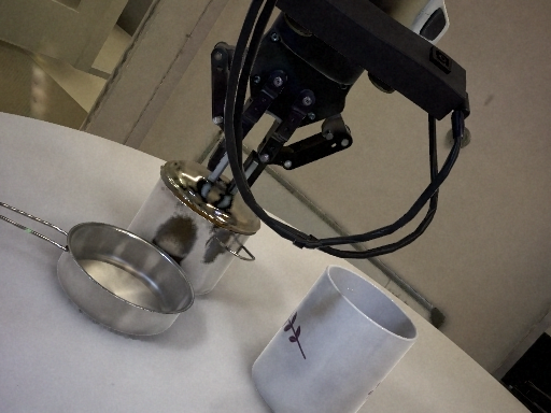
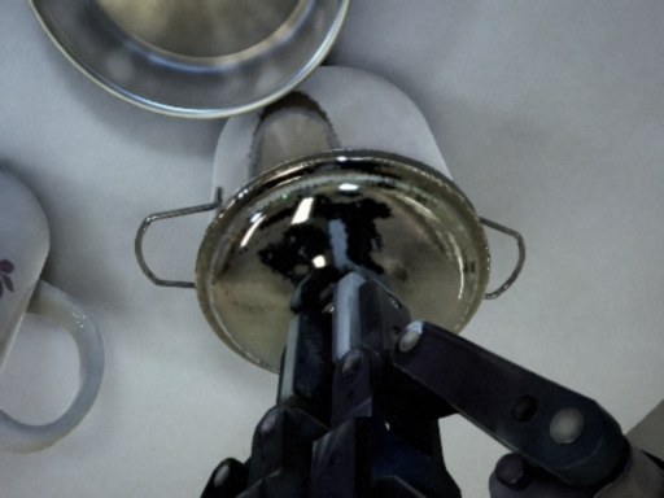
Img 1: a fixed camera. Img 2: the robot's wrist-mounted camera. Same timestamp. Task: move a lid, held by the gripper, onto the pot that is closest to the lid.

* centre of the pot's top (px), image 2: (343, 274)
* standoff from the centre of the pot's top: 5 mm
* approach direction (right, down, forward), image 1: [-0.56, 0.79, 0.24]
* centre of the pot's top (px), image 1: (210, 199)
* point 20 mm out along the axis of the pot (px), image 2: (350, 317)
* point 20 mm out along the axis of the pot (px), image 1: (222, 180)
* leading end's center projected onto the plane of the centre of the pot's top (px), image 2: (342, 275)
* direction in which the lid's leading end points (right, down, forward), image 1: [-0.57, 0.77, 0.27]
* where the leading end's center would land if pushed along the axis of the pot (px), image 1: (210, 200)
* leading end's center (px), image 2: (343, 284)
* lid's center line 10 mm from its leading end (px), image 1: (220, 186)
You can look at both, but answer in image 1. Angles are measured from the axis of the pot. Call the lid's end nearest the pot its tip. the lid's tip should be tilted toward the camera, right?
yes
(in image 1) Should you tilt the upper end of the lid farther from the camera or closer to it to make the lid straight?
farther
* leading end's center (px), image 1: (213, 195)
